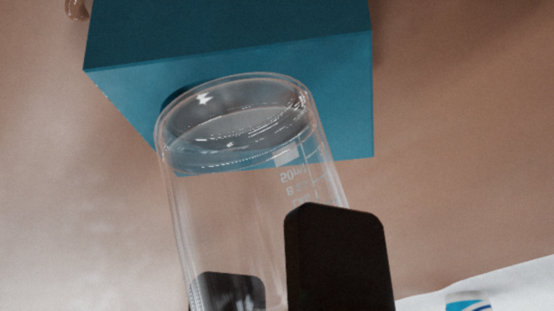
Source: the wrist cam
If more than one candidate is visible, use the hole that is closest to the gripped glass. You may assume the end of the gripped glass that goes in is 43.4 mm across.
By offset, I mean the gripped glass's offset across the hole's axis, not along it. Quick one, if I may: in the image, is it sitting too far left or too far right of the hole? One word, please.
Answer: left

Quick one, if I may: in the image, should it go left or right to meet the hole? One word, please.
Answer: right

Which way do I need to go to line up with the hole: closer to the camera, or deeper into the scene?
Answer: Deeper into the scene.

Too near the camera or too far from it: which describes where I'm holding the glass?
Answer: Too near the camera.

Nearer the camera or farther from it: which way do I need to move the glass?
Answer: Farther from it.

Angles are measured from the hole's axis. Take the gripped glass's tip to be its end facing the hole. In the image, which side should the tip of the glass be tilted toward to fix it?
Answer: Right

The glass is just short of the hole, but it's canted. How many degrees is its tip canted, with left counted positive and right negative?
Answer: +14.0°

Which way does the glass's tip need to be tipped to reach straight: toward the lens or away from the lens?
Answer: Away from the lens, by 5.4°.

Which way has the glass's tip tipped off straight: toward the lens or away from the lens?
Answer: Toward the lens, by 5.4°.
